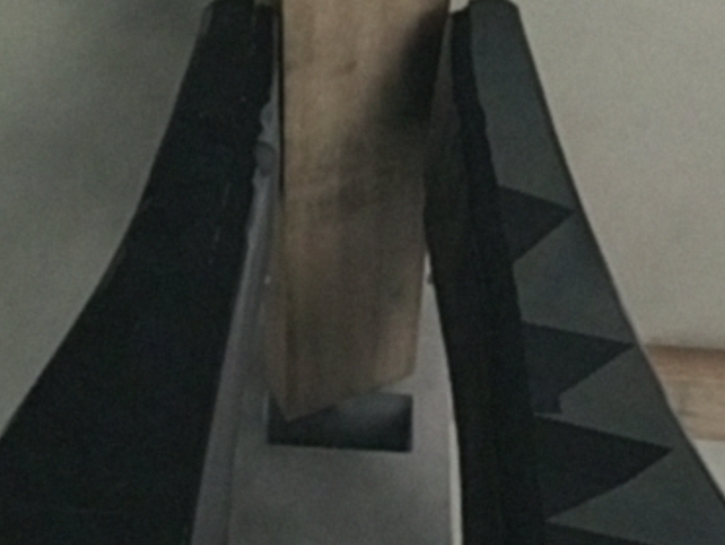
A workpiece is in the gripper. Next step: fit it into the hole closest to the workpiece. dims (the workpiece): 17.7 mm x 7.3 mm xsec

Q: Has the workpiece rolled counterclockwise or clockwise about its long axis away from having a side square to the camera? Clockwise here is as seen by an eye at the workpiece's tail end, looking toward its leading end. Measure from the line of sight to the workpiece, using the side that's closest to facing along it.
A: counterclockwise

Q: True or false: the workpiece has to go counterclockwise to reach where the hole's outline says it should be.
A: False.

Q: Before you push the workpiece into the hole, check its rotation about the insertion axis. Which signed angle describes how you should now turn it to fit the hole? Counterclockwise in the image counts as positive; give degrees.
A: -27°

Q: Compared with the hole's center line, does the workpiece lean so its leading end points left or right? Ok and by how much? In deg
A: right, 1°

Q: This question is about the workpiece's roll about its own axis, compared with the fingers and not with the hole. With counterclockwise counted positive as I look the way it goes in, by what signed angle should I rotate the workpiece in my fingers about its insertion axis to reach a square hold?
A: -25°

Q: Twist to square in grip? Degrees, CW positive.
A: +25°

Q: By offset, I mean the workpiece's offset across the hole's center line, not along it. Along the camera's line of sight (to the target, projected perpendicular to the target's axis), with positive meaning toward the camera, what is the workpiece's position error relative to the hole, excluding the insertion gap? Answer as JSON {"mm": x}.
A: {"mm": -1.6}

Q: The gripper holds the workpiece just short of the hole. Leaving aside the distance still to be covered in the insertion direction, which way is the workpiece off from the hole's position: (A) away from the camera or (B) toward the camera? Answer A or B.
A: A

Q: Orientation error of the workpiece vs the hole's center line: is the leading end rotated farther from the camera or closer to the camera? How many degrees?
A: farther, 1°
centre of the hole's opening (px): (338, 418)
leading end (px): (340, 376)
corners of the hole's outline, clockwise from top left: (267, 385), (413, 394), (412, 453), (259, 443)
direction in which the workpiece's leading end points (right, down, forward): [-0.04, 0.80, 0.60]
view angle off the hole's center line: 35°
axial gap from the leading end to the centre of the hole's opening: 6.4 mm
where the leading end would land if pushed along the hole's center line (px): (339, 408)
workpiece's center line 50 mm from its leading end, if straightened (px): (357, 69)
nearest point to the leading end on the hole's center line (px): (339, 387)
